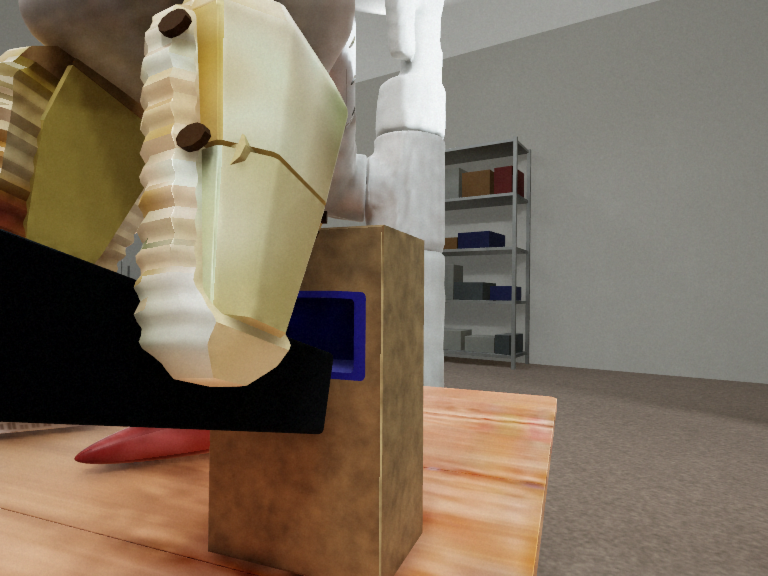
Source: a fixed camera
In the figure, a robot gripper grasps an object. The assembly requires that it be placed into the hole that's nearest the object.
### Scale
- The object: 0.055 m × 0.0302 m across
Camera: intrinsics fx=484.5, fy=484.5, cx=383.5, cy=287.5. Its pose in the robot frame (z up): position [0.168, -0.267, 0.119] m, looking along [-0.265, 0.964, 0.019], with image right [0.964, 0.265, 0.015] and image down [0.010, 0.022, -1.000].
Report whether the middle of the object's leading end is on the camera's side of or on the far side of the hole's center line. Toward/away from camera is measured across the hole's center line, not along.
Far side
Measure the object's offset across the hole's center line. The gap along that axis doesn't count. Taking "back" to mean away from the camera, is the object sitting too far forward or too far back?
too far back
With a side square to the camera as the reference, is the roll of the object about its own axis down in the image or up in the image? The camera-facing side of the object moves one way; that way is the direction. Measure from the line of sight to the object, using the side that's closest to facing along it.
Up
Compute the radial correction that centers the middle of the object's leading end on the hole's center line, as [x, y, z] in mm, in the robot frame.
[0.0, 0.0, 20.2]
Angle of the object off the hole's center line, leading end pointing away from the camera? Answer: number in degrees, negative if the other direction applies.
4
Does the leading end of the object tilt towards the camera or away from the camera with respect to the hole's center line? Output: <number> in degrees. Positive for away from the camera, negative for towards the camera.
4
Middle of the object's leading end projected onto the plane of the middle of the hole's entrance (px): (294, 380)
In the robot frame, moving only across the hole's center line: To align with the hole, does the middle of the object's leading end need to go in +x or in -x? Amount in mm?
0.0 mm
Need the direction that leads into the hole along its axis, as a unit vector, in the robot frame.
[0.11, 0.99, 0.00]
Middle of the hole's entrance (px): (295, 333)
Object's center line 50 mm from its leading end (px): (175, 370)
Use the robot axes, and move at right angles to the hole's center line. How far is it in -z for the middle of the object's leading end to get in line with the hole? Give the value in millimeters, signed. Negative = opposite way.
-20.2
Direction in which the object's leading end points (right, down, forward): [0.35, 0.29, 0.89]
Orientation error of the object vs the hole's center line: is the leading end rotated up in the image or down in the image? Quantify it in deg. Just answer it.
Down, 15°
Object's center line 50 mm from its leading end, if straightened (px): (168, 416)
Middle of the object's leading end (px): (268, 387)
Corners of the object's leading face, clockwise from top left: (219, 347), (335, 354), (324, 434), (204, 419)
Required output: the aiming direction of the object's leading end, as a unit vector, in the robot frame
[0.10, 0.96, -0.27]
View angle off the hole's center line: 32°
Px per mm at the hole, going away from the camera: 2.0
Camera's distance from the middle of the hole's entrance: 21.3 cm
